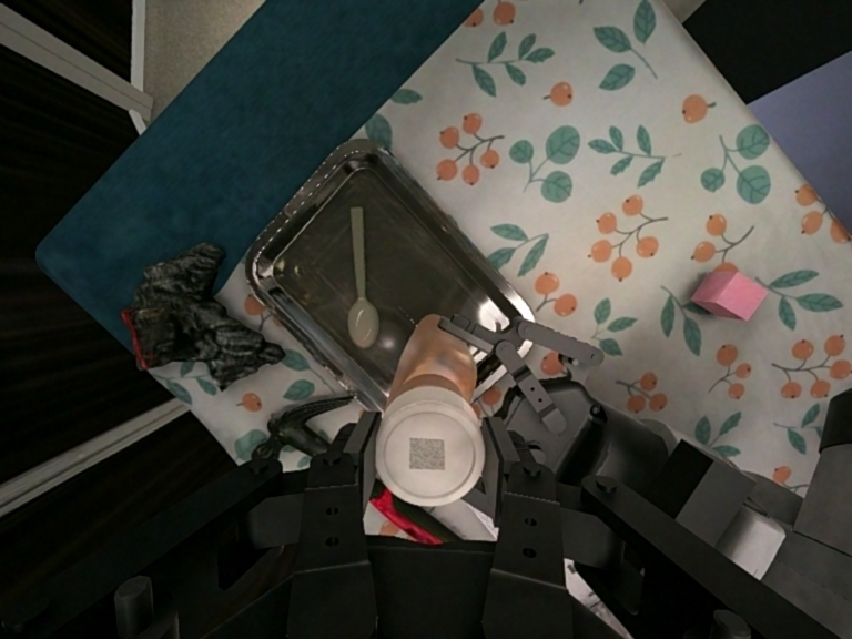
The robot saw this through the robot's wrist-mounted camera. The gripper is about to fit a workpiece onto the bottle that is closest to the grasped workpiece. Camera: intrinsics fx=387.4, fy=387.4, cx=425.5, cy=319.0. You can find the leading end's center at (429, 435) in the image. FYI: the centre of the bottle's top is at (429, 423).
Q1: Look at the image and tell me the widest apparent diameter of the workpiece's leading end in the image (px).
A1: 101
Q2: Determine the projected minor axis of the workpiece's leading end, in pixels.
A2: 96
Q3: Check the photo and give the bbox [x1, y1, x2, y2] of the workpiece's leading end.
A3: [379, 386, 480, 482]
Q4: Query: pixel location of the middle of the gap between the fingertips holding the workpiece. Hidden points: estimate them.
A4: (430, 443)
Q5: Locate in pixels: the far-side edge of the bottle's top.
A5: (429, 461)
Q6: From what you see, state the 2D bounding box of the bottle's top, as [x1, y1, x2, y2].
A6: [390, 384, 469, 460]
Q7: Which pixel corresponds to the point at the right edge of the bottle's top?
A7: (470, 423)
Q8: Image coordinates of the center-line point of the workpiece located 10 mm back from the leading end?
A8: (429, 446)
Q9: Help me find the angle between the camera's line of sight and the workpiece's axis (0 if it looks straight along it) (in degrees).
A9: 24.1
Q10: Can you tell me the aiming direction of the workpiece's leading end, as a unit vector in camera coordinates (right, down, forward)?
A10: [0.02, -0.13, 0.99]
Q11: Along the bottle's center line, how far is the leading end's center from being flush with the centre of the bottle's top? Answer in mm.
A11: 20.0 mm
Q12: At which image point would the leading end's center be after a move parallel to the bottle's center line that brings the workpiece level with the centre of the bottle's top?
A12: (429, 416)
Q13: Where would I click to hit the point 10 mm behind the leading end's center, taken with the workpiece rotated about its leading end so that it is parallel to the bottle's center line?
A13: (429, 446)
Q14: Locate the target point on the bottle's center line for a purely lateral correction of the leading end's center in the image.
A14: (429, 442)
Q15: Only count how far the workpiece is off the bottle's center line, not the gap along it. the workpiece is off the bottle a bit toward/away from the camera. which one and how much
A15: toward, 3.2 mm
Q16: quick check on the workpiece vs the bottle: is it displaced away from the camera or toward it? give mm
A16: toward the camera, 3.2 mm
